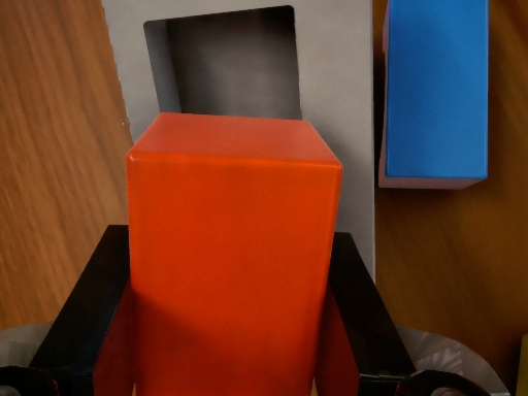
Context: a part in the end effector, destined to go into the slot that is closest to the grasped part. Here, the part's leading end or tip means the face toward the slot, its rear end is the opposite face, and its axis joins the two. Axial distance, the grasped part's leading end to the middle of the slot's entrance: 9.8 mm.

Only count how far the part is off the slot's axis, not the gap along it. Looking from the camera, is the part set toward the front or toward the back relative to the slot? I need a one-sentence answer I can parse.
It is set toward the back.
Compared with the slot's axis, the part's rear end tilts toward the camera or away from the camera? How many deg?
toward, 4°
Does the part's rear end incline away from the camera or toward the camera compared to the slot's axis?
toward
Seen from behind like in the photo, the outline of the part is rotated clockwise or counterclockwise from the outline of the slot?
clockwise
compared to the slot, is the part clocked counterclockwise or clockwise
clockwise
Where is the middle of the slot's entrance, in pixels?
(236, 160)
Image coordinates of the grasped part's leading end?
(229, 253)
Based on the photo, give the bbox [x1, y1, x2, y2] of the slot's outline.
[142, 4, 313, 280]
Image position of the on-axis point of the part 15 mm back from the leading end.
(228, 291)
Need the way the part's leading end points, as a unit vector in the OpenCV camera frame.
[-0.06, -0.36, 0.93]
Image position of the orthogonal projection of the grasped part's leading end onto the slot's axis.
(231, 175)
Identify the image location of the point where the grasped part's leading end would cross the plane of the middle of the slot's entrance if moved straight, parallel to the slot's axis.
(234, 232)
